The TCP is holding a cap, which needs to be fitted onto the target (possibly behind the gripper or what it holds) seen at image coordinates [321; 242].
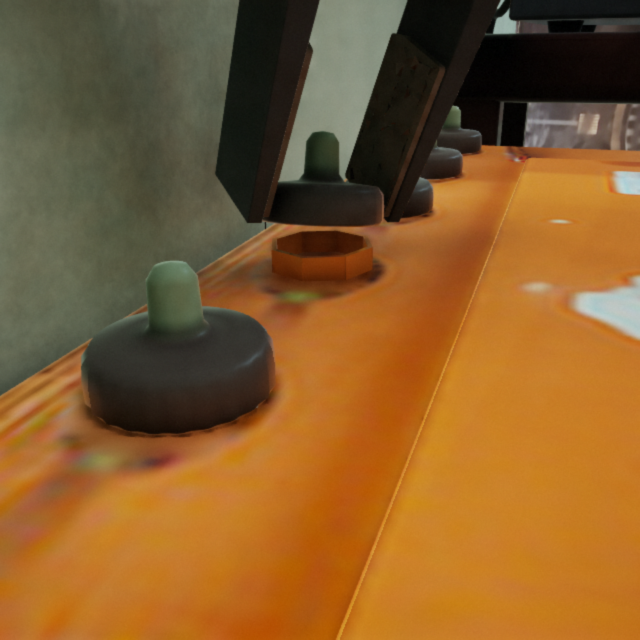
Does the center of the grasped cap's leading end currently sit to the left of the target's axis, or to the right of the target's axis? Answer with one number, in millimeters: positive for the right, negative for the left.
0
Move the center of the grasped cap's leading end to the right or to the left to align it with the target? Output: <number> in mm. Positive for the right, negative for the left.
0
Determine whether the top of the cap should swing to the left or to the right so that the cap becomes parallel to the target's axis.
left
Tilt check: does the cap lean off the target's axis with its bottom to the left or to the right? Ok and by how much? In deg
3° left
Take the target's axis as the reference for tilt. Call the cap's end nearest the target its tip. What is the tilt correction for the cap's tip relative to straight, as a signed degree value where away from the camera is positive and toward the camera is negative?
+10°
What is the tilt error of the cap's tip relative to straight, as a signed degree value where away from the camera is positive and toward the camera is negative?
-10°
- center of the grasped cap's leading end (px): (319, 221)
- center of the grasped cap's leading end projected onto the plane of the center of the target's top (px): (320, 242)
